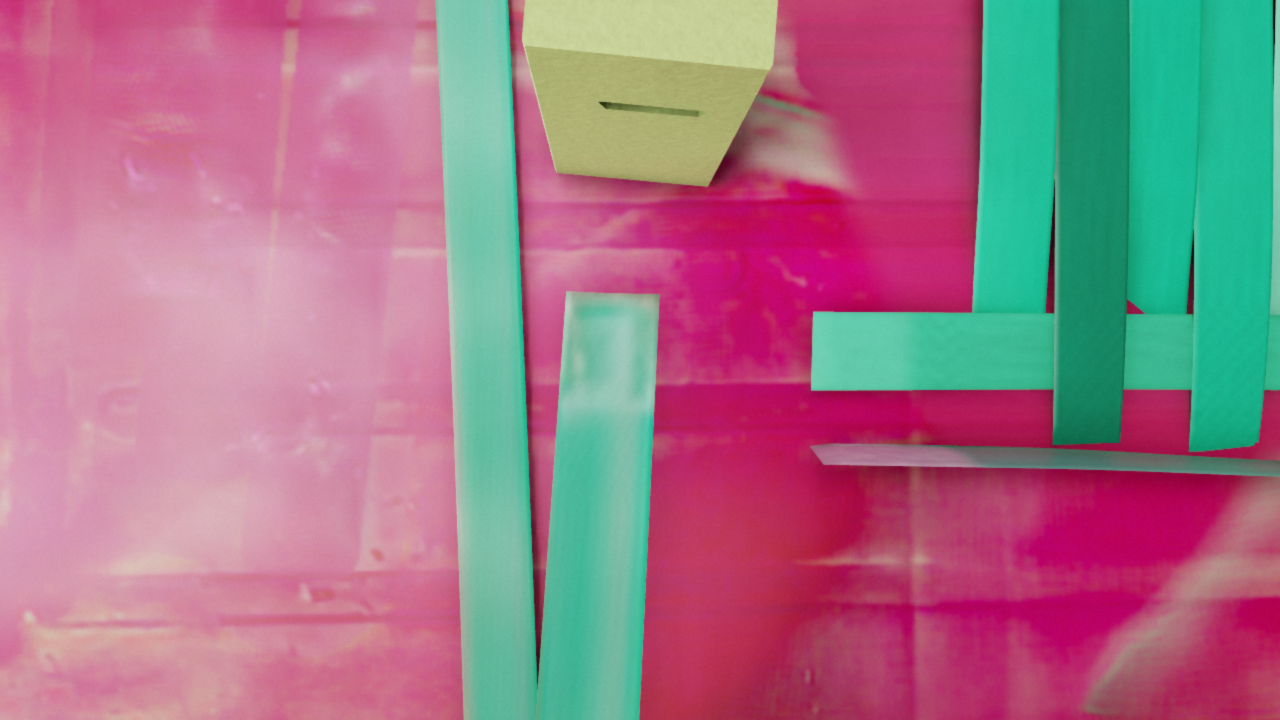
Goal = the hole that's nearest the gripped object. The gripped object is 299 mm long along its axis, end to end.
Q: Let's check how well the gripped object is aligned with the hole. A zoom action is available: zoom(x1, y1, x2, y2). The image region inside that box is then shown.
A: zoom(330, 0, 950, 620)
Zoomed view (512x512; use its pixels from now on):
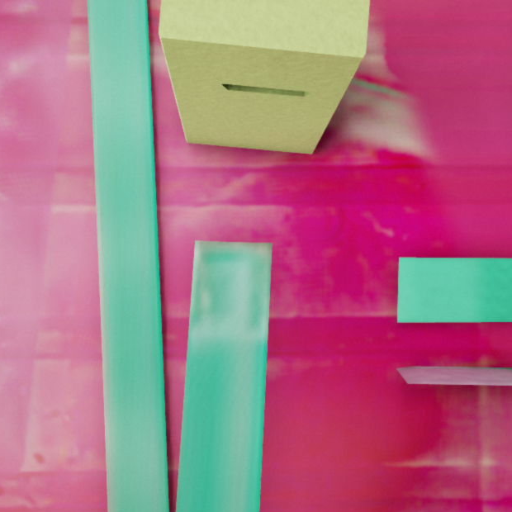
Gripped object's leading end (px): (233, 240)
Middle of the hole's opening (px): (266, 90)
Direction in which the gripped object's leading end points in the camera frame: [0.06, -0.98, 0.18]
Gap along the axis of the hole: 28.6 mm
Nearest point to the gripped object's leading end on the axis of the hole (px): (254, 238)
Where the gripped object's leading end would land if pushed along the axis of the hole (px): (245, 100)
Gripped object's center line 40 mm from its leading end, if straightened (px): (217, 439)
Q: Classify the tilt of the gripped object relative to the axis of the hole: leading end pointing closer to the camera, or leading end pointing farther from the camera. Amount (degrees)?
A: Farther, 8.9 deg
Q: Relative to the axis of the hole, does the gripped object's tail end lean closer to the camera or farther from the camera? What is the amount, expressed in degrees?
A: Closer, 8.9 deg
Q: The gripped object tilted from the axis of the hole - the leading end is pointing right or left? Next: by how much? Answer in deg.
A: Left, 1.0 deg
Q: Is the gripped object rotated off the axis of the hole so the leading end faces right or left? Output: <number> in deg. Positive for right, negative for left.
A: -1.0
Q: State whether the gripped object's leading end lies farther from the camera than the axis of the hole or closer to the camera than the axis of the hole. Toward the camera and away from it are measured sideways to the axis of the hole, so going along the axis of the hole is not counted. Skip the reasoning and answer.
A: Farther
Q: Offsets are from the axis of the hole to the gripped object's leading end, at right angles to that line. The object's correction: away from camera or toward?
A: Toward the camera.
